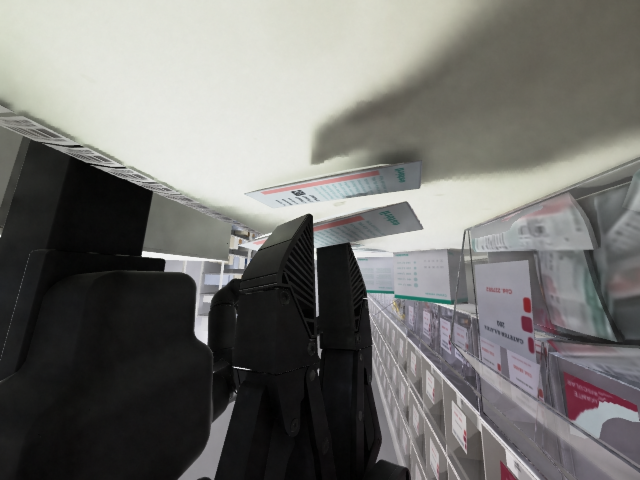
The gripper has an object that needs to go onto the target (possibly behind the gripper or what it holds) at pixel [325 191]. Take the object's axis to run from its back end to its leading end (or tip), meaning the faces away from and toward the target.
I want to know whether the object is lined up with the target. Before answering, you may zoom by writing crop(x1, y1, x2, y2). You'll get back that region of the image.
crop(120, 40, 460, 380)
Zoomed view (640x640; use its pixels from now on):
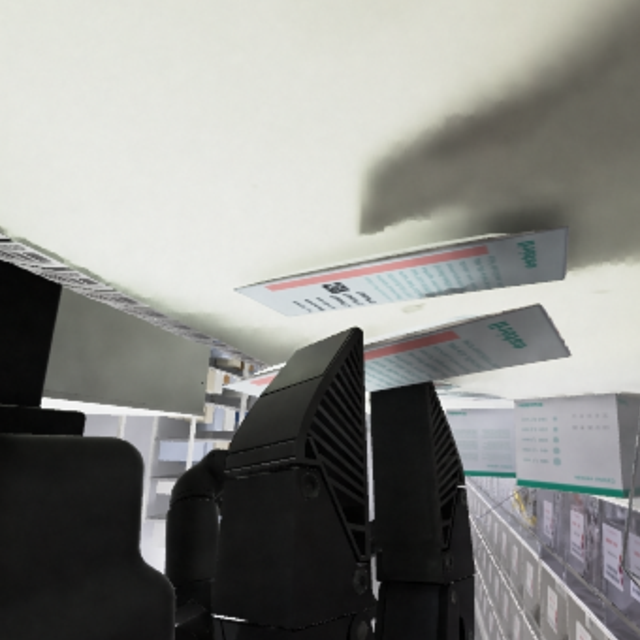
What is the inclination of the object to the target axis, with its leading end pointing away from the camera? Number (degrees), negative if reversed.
9
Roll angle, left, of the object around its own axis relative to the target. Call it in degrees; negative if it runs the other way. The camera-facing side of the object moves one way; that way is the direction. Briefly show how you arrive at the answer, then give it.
Across its leading end, its midline runs from (288, 373) to (485, 323)
Matched to the target, that would run from (274, 366) to (493, 335)
So it's rolled about 11° left
Answer: 11
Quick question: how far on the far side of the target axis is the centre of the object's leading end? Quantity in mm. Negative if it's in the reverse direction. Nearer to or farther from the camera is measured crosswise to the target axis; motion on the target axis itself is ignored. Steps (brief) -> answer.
Leading end at (369, 352), target at (387, 285)
Gap along the axis ≈ 28.4 mm
Pushed straight on, it lands at (372, 278)
Its miss has a component of 5.8 px closer to the camera
Scale that way ≈ 1.1 px/mm
Offset = 5.8 / 1.1 = 5.3 mm
Answer: -5.3
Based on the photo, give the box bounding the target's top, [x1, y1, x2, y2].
[229, 225, 570, 317]
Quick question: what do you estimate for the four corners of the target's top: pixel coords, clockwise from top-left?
(229, 289), (570, 225), (566, 280), (287, 317)
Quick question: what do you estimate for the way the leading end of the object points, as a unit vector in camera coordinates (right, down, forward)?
[0.03, -0.95, 0.32]
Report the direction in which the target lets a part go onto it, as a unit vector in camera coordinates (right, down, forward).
[0.03, -0.98, 0.17]
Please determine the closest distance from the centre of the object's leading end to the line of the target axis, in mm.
7.9 mm
